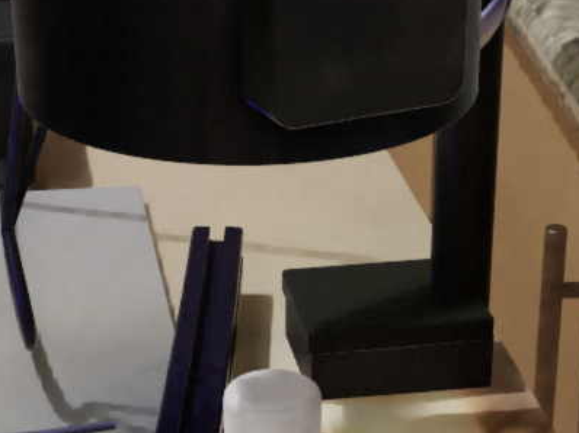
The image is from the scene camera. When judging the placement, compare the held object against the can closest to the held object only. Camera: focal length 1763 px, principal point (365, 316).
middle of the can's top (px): (272, 387)
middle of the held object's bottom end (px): (250, 84)
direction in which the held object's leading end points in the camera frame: [-0.02, 0.90, 0.44]
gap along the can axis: 0.0382 m
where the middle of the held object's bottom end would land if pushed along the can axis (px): (252, 384)
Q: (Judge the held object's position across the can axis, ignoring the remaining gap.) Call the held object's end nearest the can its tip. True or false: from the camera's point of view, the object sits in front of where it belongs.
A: False
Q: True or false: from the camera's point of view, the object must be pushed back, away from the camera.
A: False
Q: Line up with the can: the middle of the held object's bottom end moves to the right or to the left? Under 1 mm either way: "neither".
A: right
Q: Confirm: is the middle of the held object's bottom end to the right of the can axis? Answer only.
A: no
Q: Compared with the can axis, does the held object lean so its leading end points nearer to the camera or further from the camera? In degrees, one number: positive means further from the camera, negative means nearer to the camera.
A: 0
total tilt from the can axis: 1°
